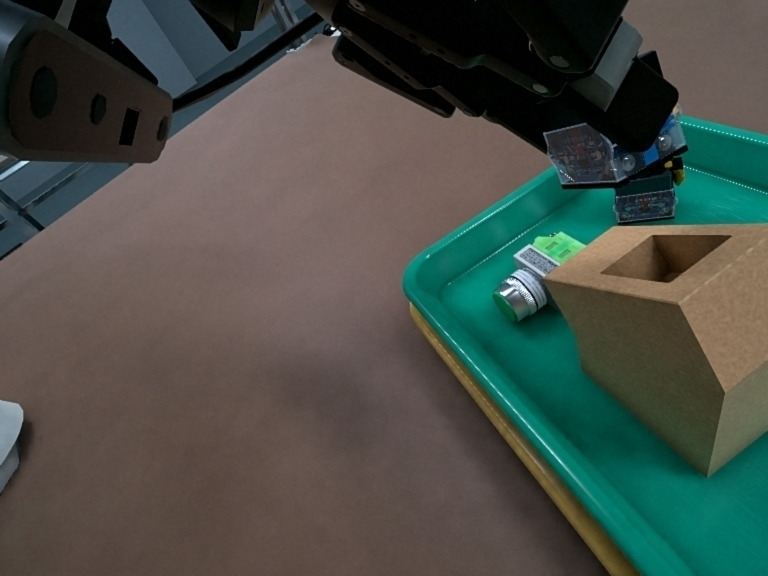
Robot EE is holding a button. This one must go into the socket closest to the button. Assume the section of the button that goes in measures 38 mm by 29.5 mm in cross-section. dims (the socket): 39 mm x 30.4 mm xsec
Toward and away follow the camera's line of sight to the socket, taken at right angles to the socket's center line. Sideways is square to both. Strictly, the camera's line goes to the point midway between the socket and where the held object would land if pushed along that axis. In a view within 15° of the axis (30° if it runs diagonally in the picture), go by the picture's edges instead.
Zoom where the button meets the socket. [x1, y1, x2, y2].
[478, 80, 768, 370]
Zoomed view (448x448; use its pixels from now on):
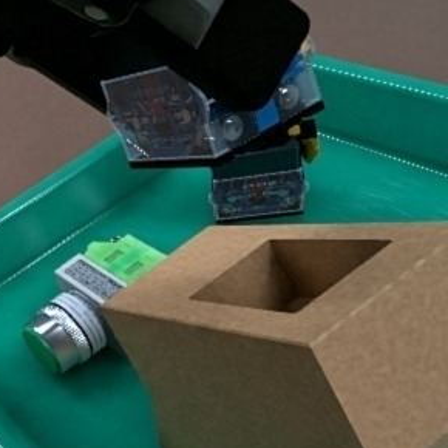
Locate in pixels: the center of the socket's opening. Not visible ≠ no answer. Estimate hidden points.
(280, 272)
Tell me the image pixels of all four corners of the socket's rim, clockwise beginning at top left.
(186, 299), (269, 238), (395, 239), (295, 314)
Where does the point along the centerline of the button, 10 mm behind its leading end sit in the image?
(207, 104)
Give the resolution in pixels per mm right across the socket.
4.5
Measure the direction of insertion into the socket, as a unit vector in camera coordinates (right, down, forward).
[0.55, 0.81, 0.20]
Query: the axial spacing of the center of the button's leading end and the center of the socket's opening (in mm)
38.1 mm
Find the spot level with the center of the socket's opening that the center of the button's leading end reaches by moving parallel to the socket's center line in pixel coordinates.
(285, 269)
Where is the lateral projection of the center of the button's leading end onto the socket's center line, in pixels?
(214, 145)
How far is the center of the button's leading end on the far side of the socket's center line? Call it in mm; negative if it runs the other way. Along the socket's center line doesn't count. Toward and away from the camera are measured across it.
0.9
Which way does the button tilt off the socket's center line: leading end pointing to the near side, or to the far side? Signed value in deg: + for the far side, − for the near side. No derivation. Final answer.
0
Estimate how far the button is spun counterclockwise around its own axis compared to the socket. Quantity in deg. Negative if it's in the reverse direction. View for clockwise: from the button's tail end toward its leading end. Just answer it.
-1
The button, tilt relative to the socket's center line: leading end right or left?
Left
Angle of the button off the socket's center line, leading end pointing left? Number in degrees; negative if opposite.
8
